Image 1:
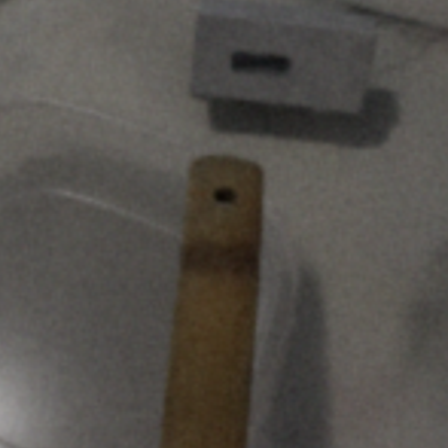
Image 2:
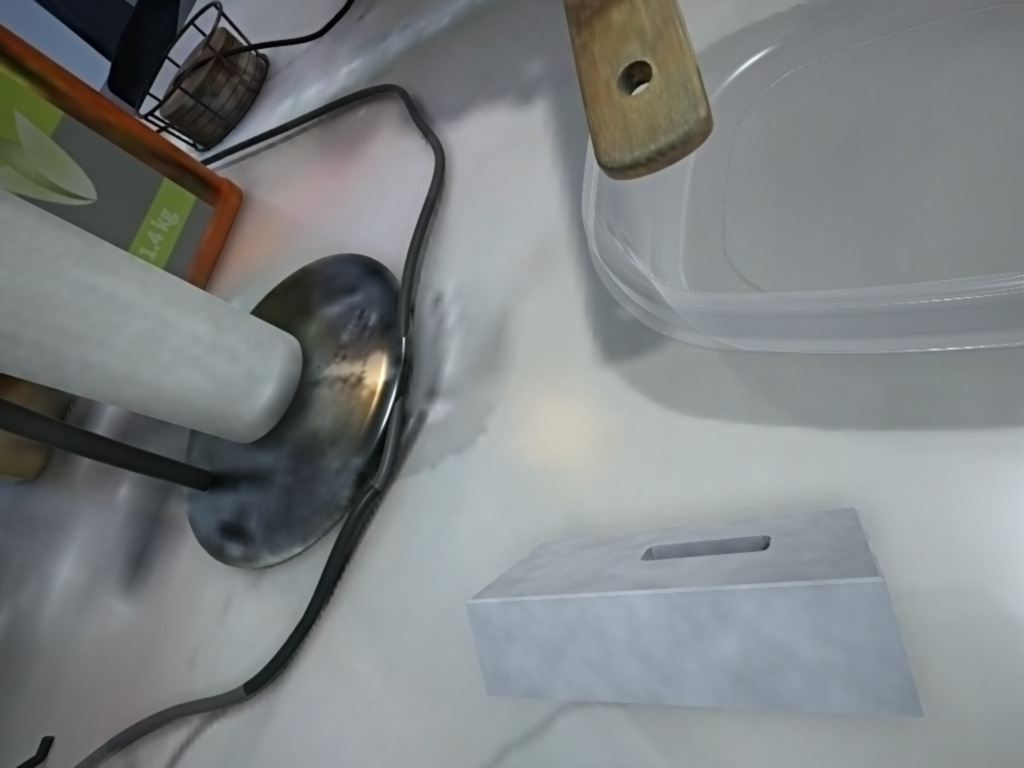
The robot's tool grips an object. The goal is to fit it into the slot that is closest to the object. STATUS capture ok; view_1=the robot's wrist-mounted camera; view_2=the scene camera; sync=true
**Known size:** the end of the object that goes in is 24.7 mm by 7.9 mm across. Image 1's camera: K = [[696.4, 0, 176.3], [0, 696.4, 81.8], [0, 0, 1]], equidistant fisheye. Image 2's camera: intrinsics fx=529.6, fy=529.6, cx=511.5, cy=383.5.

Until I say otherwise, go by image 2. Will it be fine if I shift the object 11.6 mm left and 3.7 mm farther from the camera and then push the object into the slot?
No. Swing the object's rear end 12 deg closer to the camera, pivoting on its leading end. Then make that move, and push it straight in.
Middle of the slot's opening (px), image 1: (261, 64)
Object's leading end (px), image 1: (227, 161)
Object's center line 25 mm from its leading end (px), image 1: (222, 218)
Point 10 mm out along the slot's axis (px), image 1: (261, 75)
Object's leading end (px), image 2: (659, 163)
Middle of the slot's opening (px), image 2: (703, 548)
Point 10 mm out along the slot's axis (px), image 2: (691, 502)
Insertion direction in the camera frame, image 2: [0.24, 0.97, -0.06]
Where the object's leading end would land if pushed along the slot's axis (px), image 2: (762, 545)
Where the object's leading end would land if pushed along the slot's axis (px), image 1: (234, 58)
